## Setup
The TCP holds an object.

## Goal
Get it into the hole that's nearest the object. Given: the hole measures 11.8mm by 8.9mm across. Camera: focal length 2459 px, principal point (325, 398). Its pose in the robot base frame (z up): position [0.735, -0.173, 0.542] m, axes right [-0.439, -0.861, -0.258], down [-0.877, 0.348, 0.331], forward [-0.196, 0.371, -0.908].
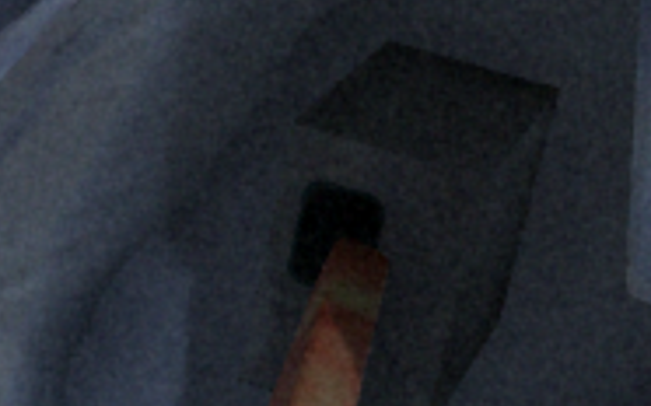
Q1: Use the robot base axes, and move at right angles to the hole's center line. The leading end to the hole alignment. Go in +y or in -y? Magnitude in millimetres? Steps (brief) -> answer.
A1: Move right ≈ -3.5 mm, along [-0.45, -0.89, 0.00]
Move down in the image ≈ -1.4 mm, along [-0.89, 0.45, 0.00]
y: -3.5 × -0.89 + -1.4 × 0.45 = 2.5 mm
Final answer: 2.5 mm +y

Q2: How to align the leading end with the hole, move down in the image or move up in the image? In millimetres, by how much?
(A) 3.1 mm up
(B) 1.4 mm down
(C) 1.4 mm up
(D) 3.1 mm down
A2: C

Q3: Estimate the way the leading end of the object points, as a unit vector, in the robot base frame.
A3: [0.12, 0.09, -0.99]

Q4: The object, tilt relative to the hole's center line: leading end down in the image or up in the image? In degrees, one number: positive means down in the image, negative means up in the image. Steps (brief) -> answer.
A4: Leading end at (357, 261)
30 mm back along its center line: (324, 361)
If it were straight, that would be at (287, 341)
The difference has a component of 17.5 px down in the image
At about 9.0 px/mm, that's 17.5 / 9.0 = 1.9 mm
Its rear end leans asin(1.9 / 30) = 4° that way, so its leading end points up in the image
Final answer: -4

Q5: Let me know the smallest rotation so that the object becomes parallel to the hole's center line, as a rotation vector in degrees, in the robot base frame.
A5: [-5, 7, 0]

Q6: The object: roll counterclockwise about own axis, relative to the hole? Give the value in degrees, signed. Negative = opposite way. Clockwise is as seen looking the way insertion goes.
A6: -17

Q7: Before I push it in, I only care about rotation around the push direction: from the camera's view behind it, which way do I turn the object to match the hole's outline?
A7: Counterclockwise

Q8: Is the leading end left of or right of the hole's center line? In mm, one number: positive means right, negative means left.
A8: 3.5

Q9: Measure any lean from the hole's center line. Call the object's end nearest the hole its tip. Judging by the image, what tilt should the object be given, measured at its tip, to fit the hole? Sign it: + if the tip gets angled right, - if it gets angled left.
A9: 8°

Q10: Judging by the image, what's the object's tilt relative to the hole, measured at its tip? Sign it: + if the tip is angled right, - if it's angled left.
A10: -8°
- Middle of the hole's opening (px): (336, 239)
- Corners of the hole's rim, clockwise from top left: (310, 182), (382, 203), (361, 296), (290, 275)
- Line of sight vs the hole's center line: 22°
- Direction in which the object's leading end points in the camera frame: [0.13, -0.40, 0.91]
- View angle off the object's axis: 22°
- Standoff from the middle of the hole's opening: 3.4 mm
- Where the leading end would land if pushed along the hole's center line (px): (364, 253)
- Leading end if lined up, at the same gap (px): (328, 247)
